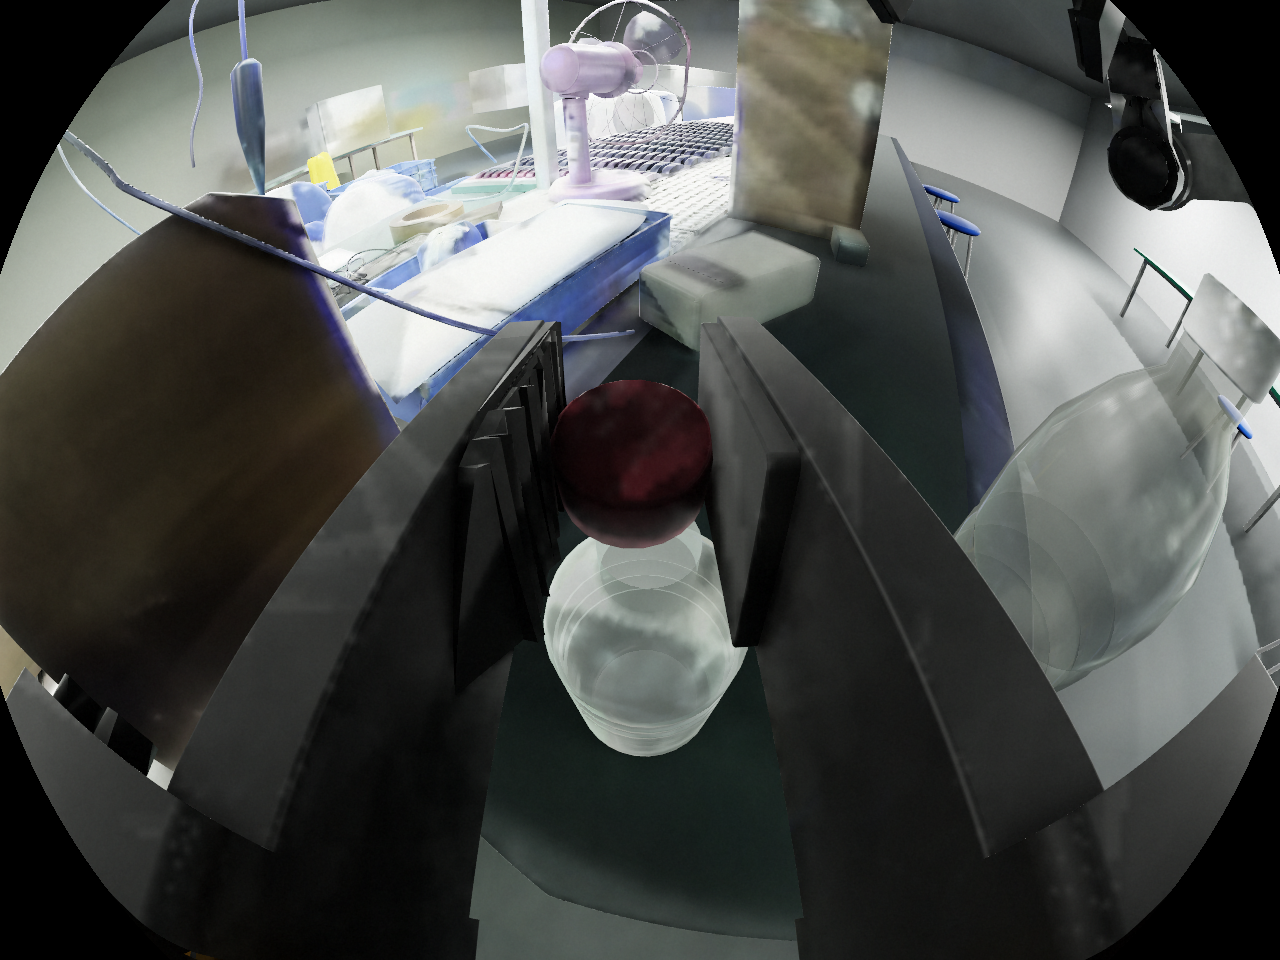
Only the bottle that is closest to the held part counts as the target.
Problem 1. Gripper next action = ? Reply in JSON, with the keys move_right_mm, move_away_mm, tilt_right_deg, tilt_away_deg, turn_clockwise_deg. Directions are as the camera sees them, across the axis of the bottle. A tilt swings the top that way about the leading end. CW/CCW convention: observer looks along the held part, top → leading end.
{"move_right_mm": 2.8, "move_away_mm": 0.5, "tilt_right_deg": 0, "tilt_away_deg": 8, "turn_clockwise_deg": 0}
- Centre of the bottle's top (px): (649, 540)
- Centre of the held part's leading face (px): (633, 484)
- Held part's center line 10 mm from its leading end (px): (632, 450)
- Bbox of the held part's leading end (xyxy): [561, 428, 705, 551]
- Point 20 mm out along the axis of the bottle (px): (649, 476)
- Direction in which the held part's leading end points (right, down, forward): [0.00, 0.54, 0.84]
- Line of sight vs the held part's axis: 32 deg
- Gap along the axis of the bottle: 18.4 mm
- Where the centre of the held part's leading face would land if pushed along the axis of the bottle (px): (635, 542)
